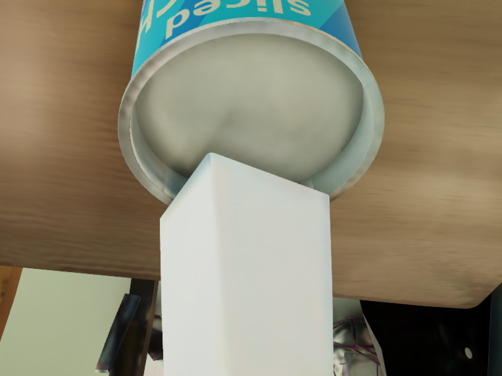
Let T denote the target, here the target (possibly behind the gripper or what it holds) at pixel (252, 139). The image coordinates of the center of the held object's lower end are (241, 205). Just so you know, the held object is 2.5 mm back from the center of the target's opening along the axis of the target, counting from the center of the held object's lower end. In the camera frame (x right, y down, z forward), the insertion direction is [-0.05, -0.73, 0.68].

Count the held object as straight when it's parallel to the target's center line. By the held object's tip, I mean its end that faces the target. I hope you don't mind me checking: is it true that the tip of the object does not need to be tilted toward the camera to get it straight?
Yes

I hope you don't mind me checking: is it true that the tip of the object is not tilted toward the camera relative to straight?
No

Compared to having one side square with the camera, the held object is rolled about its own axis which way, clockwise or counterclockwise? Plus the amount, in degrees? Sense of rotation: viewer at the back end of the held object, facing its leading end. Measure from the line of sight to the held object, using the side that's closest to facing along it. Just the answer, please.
32 degrees clockwise

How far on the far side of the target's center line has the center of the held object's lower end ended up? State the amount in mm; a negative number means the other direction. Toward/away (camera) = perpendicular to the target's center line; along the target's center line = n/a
22

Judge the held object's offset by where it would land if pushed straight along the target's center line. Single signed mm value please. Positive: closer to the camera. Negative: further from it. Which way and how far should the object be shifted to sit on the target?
22
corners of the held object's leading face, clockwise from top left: (209, 149), (330, 193), (266, 250), (154, 217)
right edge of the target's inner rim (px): (372, 132)
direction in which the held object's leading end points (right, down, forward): [-0.04, -0.78, 0.62]
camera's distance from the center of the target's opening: 14.6 cm
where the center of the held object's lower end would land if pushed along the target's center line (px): (240, 199)
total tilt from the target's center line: 5 degrees
